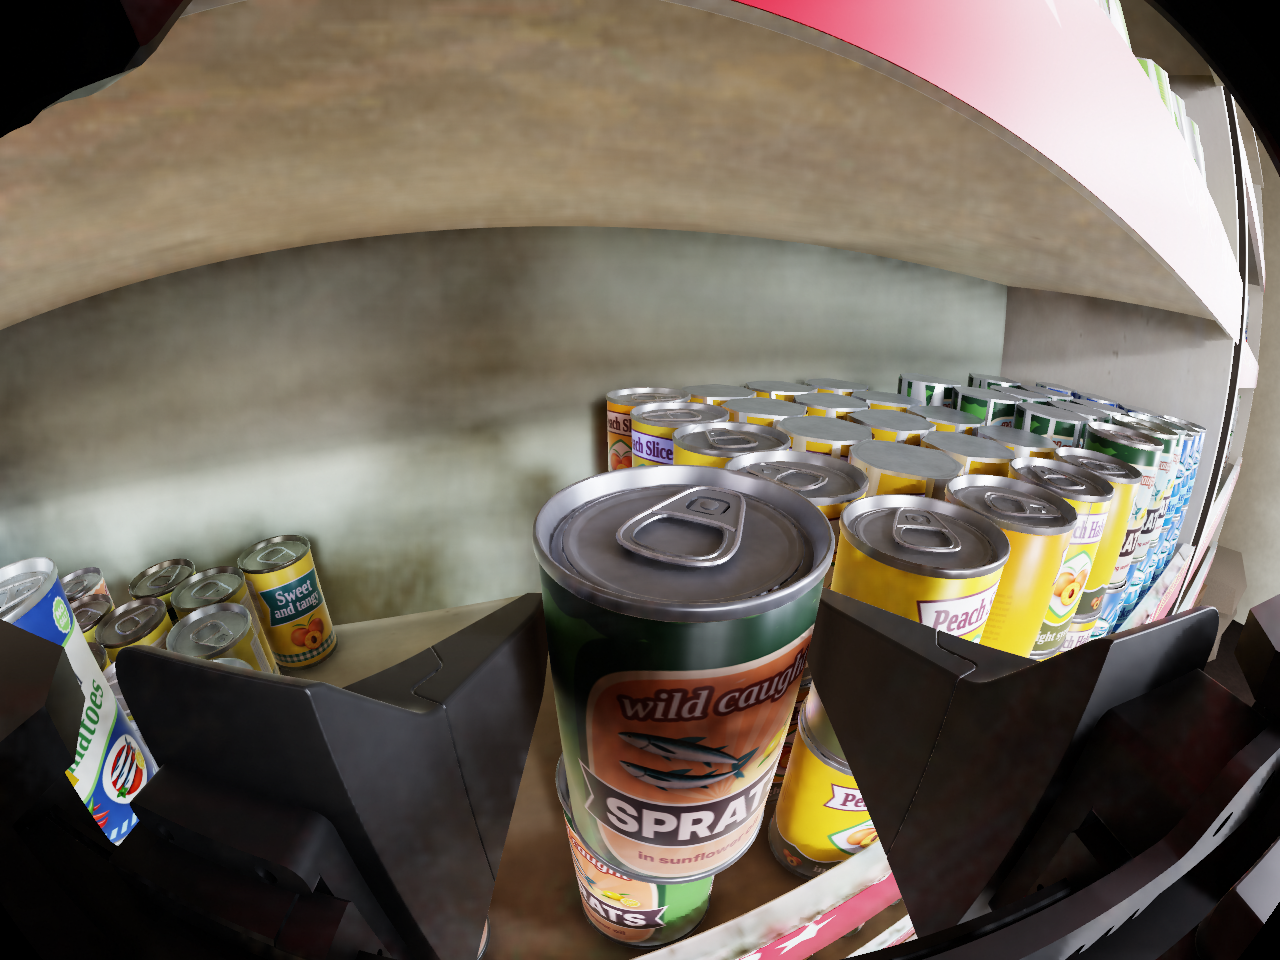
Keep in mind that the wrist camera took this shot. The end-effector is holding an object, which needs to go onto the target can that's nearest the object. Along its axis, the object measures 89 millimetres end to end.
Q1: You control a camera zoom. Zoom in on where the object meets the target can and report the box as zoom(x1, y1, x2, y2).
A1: zoom(250, 170, 1040, 960)
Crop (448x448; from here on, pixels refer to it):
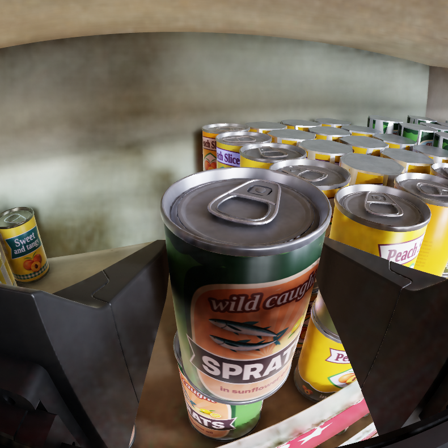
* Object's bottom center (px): [236, 358]
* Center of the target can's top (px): [224, 340]
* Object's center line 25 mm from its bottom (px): [238, 328]
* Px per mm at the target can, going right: 1.9
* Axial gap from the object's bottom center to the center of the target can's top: 1.8 mm
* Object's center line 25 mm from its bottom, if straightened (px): [237, 326]
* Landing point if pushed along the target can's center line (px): [236, 360]
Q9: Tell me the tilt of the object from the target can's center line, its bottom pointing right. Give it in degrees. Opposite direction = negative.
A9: -1
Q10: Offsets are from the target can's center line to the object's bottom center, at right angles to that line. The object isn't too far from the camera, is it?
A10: No, it isn't.
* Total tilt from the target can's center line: 3°
